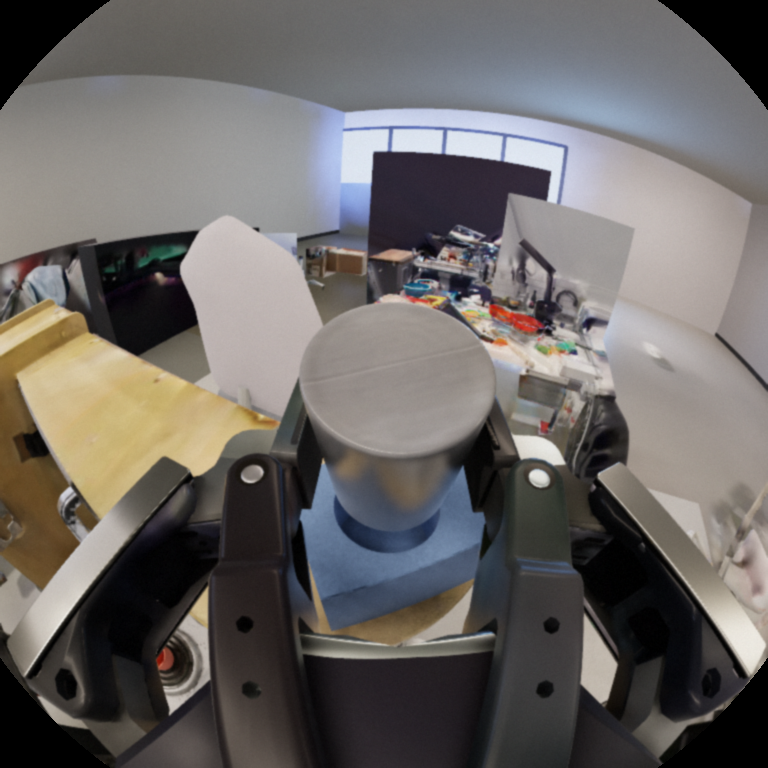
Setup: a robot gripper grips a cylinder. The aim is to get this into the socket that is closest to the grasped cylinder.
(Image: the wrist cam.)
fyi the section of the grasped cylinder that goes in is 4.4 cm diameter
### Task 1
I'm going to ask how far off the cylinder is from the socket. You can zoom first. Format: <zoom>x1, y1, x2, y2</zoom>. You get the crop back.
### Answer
<zoom>190, 150, 640, 600</zoom>
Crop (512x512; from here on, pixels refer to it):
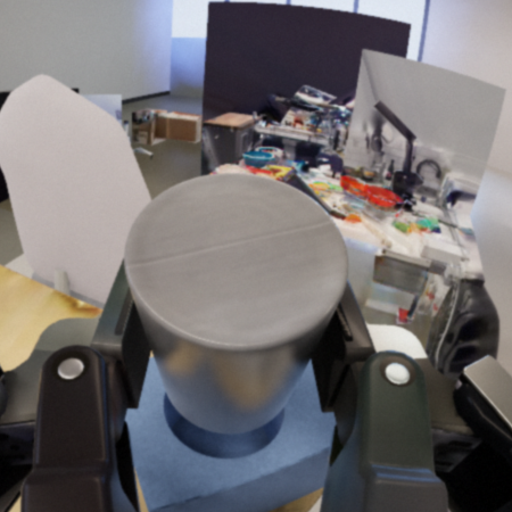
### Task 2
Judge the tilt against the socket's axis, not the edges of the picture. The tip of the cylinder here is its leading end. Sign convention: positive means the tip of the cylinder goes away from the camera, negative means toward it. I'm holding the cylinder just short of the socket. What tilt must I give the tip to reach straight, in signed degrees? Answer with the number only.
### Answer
-18
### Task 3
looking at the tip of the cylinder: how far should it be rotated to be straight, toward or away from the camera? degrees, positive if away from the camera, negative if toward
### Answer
-18°
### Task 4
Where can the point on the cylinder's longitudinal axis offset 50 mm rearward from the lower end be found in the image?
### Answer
(237,281)
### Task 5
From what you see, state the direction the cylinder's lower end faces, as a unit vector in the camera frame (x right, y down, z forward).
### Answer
[-0.02, 0.61, 0.79]
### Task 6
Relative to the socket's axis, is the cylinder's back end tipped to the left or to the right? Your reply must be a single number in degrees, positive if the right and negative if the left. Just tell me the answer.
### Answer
0
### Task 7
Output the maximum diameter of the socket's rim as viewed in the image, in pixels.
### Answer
121 px
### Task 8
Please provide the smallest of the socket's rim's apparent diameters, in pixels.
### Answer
98 px
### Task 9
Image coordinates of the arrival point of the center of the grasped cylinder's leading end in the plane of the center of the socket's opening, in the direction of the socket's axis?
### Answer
(224,404)
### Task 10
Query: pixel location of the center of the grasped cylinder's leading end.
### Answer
(228,369)
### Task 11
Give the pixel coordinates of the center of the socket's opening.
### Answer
(224,404)
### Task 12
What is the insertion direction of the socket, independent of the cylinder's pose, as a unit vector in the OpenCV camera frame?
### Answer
[-0.06, 0.83, 0.56]
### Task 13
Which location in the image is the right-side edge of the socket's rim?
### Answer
(284,410)
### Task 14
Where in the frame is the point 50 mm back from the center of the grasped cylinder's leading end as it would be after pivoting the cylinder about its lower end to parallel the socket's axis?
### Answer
(244,235)
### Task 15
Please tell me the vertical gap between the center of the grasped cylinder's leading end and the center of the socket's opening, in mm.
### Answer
20.2 mm
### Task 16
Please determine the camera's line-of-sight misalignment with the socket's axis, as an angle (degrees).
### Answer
35°
